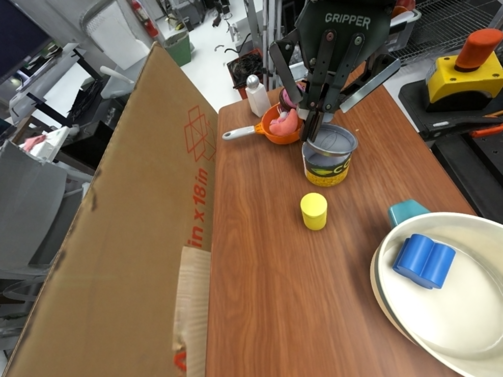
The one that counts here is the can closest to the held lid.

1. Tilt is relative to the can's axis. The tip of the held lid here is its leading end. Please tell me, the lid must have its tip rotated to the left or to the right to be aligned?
To the right.
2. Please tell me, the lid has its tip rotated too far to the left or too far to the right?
Too far to the left.
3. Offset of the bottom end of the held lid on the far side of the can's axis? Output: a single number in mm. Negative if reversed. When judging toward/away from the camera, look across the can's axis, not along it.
-3
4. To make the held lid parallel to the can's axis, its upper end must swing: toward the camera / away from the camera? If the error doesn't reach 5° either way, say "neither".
toward
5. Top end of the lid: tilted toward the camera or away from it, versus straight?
Away
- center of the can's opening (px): [326, 147]
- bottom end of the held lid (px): [328, 142]
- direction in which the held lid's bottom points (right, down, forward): [-0.03, 0.67, 0.74]
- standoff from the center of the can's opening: 12 mm
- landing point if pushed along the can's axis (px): [328, 148]
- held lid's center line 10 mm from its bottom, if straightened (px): [328, 137]
